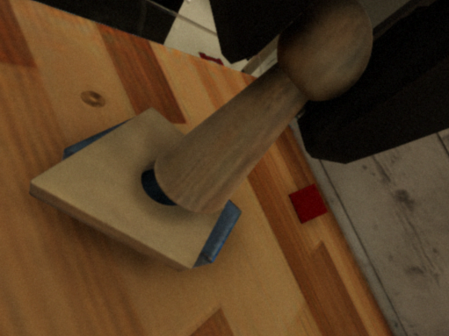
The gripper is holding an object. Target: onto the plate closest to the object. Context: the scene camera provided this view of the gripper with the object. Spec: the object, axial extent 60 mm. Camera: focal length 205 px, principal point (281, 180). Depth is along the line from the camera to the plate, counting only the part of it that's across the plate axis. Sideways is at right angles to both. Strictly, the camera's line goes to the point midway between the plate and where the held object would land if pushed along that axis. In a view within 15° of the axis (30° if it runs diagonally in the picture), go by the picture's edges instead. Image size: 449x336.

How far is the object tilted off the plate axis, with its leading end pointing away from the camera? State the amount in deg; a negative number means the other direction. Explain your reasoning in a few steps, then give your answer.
If it were straight, the object would be seen about 36° from end-on
It's seen about 50° from end-on
Its rear end leans 50 - 36 = 14° further from the camera, so its leading end points nearer to the camera
Final answer: -14
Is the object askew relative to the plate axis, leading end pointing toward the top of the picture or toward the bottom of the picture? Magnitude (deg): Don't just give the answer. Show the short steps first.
Leading end at (193, 181)
50 mm back along its center line: (321, 52)
If it were straight, that would be at (332, 71)
The difference has a component of 20.2 px toward the top of the picture
At about 5.32 px/mm, that's 20.2 / 5.32 = 3.8 mm
Its rear end leans asin(3.8 / 50) = 4° that way, so its leading end points toward the bottom of the picture
Final answer: 4° down
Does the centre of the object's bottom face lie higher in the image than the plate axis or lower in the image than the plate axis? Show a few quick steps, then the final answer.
Leading end at (193, 181), plate at (169, 180)
Gap along the axis ≈ 12.7 mm
Pushed straight on, it lands at (175, 195)
Its miss has a component of 15.6 px toward the bottom of the picture
Scale that way ≈ 3.02 px/mm
Offset = 15.6 / 3.02 = 5.2 mm
Final answer: lower
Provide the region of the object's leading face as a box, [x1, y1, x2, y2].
[152, 151, 225, 215]
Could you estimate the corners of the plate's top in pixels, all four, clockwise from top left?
(27, 180), (151, 105), (239, 180), (191, 271)
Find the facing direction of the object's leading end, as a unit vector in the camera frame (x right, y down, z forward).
[-0.73, 0.57, 0.38]
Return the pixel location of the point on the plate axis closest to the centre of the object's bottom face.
(186, 165)
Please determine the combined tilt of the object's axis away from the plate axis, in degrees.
15
